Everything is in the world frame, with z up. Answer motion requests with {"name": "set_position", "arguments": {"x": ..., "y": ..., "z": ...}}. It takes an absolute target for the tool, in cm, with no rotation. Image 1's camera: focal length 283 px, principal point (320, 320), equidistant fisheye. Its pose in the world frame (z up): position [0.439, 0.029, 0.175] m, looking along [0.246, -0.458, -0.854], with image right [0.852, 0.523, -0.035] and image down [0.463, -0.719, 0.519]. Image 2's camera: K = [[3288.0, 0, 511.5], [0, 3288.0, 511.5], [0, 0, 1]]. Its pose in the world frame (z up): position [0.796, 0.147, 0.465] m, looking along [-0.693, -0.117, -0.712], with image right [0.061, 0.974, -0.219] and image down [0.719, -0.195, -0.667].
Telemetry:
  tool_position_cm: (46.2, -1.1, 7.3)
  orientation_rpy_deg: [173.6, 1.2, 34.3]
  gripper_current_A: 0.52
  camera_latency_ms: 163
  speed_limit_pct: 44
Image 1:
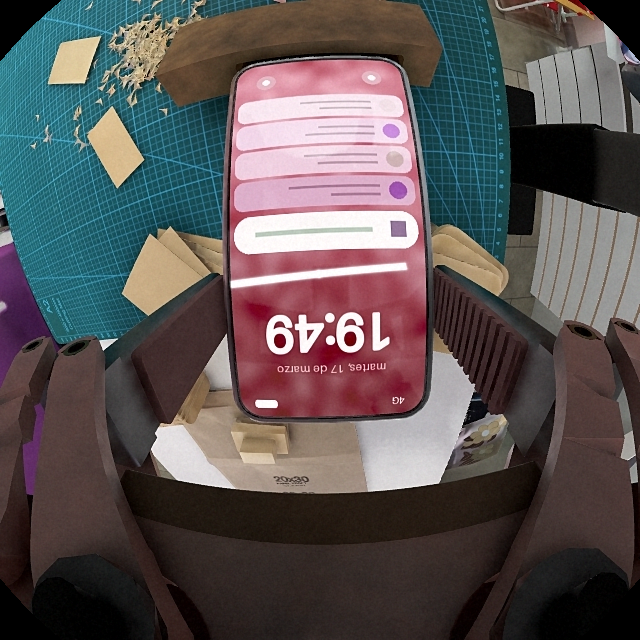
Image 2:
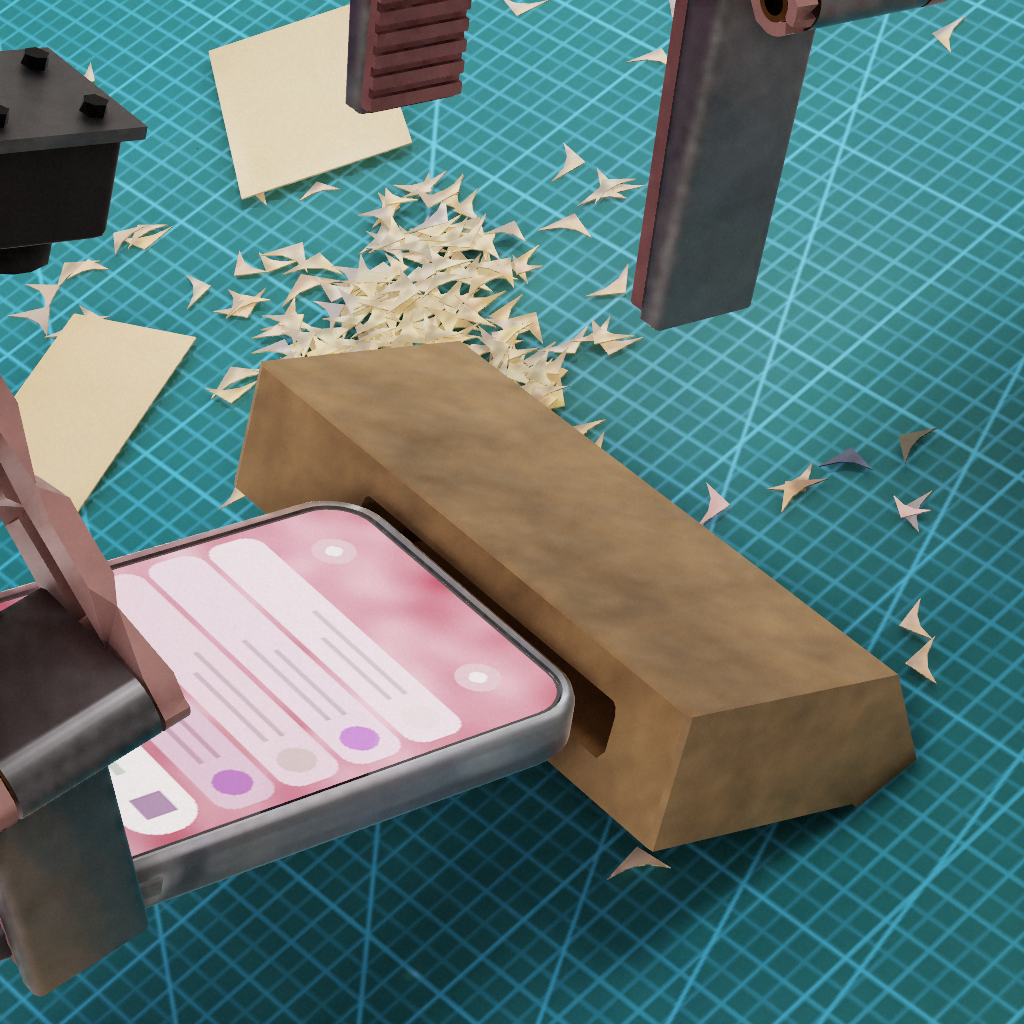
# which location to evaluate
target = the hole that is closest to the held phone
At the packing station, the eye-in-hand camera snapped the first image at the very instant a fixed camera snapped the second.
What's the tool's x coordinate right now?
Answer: 46.2 cm
